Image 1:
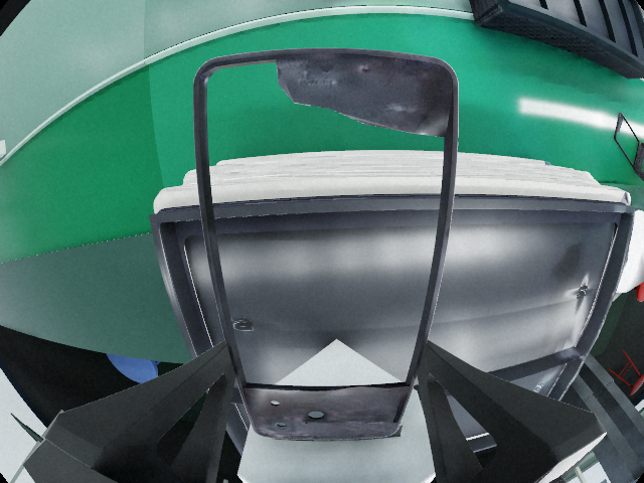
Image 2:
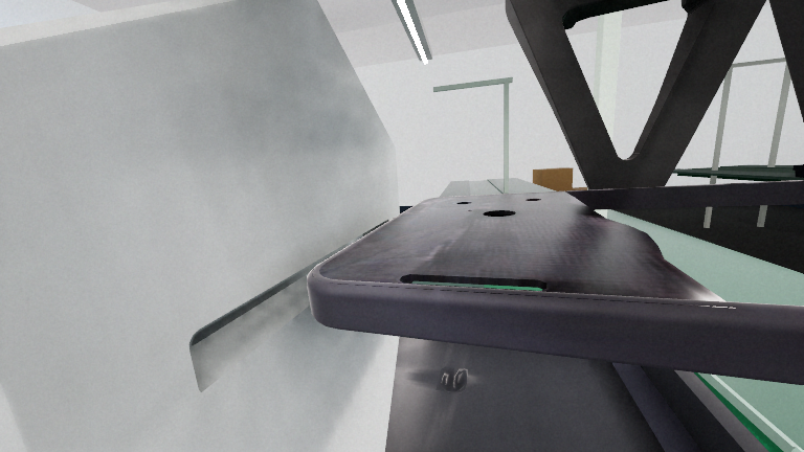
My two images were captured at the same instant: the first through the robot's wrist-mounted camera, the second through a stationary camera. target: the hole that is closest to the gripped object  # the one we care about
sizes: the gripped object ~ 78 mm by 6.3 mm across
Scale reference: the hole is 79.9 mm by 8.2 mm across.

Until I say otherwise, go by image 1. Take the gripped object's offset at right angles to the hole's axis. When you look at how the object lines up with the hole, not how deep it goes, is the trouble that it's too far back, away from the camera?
No
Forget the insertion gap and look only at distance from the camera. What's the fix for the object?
Move it away from the camera.
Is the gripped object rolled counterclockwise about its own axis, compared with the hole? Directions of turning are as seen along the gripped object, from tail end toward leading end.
Yes
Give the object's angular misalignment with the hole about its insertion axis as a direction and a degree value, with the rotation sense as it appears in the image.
anticlockwise 2 deg
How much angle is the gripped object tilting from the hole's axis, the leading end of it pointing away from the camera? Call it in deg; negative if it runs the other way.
1
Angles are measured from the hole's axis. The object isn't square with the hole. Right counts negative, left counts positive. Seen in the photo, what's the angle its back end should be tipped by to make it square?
3°
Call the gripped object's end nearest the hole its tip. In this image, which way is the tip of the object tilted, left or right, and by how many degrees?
Left, 3 degrees
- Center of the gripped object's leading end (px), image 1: [325, 436]
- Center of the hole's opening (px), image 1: [337, 435]
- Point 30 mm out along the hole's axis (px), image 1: [336, 408]
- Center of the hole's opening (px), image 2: [341, 263]
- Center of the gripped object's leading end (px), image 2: [388, 231]
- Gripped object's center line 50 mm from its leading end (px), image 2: [617, 229]
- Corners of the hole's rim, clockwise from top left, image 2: [186, 336], [389, 218], [391, 239], [199, 394]
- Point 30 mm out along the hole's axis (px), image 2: [460, 266]
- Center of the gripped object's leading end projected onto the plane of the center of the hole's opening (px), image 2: [349, 231]
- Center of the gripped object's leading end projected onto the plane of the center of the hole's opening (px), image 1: [326, 445]
